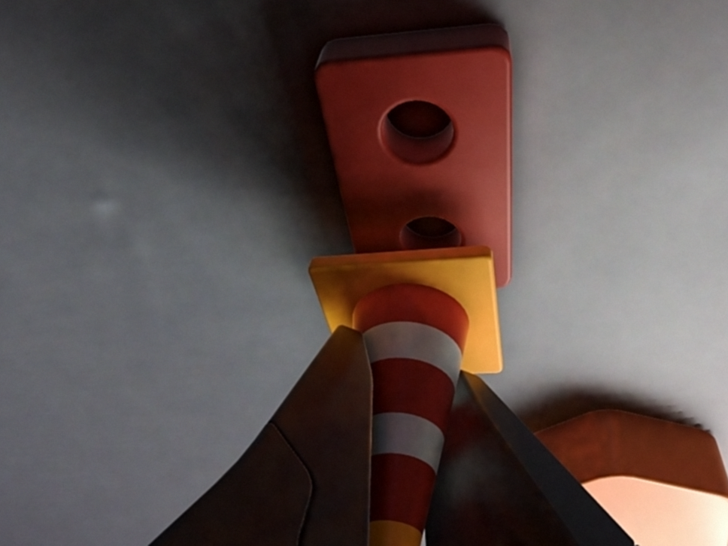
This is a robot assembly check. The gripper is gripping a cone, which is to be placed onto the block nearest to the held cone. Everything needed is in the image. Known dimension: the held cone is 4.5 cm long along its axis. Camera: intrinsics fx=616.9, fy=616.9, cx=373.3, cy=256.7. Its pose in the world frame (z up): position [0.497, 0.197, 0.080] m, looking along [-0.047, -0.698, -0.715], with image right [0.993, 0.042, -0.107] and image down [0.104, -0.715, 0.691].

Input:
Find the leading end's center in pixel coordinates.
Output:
[411, 312]

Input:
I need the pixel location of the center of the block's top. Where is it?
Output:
[424, 191]

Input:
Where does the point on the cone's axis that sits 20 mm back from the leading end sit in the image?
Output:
[401, 416]

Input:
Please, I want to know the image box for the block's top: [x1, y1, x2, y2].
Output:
[308, 44, 514, 293]

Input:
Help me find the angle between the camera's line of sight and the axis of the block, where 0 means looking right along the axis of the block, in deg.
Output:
38

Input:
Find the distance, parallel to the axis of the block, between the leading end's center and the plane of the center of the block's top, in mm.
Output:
5.2 mm

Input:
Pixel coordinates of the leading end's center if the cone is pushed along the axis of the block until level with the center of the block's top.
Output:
[413, 289]

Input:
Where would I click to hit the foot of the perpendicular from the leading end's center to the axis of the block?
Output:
[423, 214]

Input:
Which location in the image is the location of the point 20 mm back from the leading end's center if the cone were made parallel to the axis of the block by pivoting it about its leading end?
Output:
[402, 417]

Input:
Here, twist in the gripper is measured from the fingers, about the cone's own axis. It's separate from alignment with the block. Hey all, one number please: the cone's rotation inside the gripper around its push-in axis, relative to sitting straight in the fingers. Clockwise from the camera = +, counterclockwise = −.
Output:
-35°

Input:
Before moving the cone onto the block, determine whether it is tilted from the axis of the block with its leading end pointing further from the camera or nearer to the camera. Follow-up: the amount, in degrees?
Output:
1° further

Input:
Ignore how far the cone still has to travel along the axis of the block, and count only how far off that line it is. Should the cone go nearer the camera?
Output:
Yes

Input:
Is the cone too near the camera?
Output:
No

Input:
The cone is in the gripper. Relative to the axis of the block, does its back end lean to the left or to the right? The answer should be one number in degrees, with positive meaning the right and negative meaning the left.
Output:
0

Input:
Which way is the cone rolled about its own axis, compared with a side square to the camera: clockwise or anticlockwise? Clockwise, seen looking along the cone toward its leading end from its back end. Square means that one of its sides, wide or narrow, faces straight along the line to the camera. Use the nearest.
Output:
Anticlockwise

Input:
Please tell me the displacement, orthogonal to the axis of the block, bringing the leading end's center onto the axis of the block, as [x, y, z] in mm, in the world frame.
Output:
[-0.1, 21.2, 0.0]

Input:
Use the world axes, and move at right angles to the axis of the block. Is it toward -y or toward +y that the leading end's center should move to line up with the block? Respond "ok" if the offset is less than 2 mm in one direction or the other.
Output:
+y

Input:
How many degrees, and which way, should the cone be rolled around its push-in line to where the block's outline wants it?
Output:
2° clockwise.

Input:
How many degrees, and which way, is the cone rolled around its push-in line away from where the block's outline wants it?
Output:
2° counterclockwise.

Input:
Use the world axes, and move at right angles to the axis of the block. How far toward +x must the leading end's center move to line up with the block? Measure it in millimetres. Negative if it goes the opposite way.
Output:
-0.1

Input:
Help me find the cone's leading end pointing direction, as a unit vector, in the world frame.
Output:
[0.01, -0.01, -1.00]

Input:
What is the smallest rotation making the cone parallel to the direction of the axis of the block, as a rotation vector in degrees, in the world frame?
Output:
[1, 0, 0]
